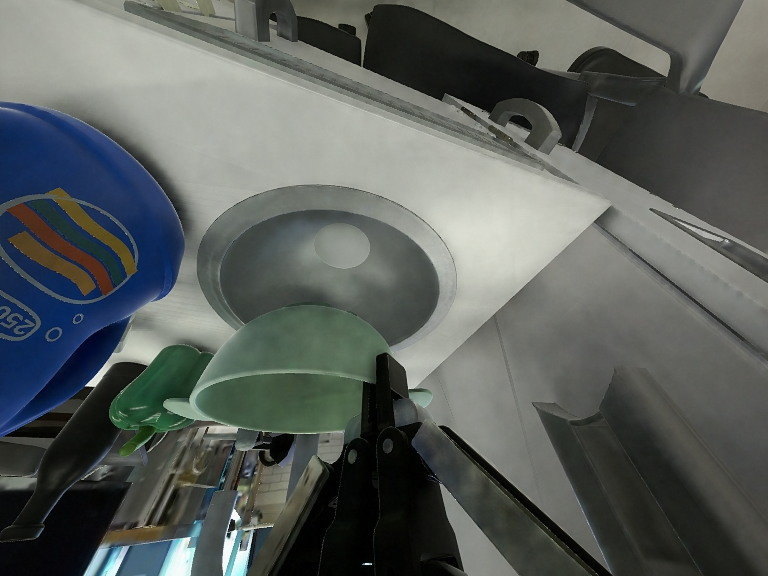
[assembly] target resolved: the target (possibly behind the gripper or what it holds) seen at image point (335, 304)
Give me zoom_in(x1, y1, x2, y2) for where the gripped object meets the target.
zoom_in(140, 120, 510, 490)
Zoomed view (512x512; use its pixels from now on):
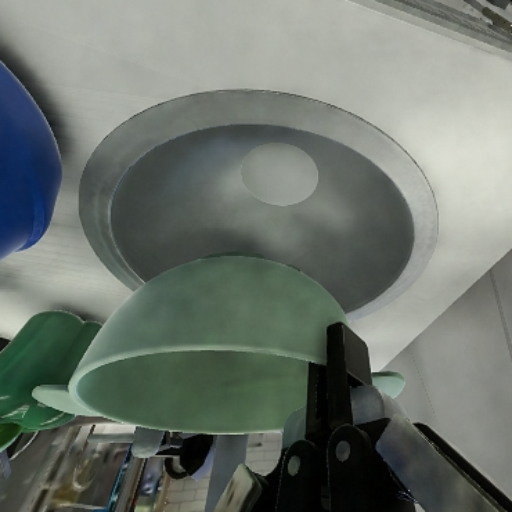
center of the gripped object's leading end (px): (248, 291)
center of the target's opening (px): (271, 255)
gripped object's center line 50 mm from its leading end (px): (232, 387)
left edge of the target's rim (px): (112, 237)
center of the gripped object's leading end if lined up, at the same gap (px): (270, 260)
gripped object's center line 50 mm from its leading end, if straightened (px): (233, 386)
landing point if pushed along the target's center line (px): (248, 287)
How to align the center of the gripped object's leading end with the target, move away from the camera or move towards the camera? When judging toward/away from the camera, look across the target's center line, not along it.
towards
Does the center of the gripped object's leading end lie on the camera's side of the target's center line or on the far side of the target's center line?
far side
